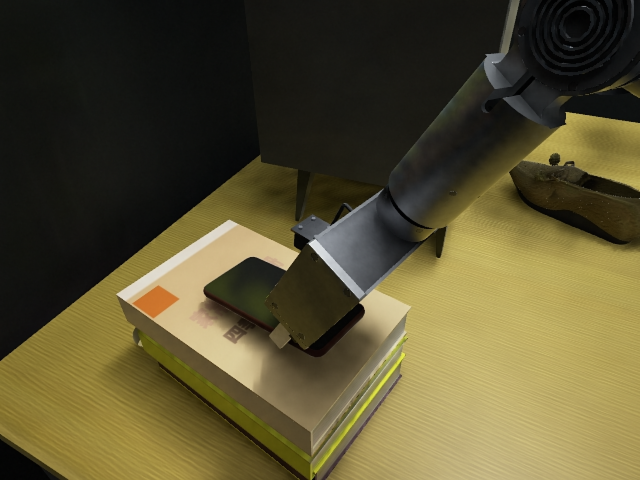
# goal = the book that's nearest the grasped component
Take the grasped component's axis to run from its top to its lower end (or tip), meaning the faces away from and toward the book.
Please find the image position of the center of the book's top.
(260, 300)
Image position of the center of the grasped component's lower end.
(281, 303)
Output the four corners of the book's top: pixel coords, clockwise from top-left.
(115, 293), (229, 219), (411, 307), (310, 432)
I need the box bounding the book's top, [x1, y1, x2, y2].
[115, 219, 411, 432]
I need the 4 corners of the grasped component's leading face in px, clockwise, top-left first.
(201, 295), (252, 260), (368, 313), (318, 361)
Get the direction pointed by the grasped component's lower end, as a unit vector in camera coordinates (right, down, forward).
[0.07, 0.84, 0.53]
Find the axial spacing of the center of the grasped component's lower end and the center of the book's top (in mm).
22 mm
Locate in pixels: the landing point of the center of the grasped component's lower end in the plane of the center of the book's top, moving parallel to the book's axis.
(282, 319)
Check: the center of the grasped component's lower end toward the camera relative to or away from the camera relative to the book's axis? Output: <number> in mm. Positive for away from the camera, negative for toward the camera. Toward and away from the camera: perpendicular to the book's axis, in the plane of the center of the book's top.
-30
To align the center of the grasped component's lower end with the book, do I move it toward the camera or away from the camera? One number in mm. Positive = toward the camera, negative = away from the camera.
-30
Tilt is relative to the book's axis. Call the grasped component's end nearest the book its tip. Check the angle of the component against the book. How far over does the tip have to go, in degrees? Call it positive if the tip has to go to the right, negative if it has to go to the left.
-2°
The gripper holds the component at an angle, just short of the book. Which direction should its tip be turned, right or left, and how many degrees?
Left, 2 degrees
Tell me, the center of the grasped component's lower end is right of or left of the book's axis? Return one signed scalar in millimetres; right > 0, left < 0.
21
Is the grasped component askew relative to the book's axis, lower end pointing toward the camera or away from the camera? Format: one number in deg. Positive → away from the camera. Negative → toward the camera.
-6
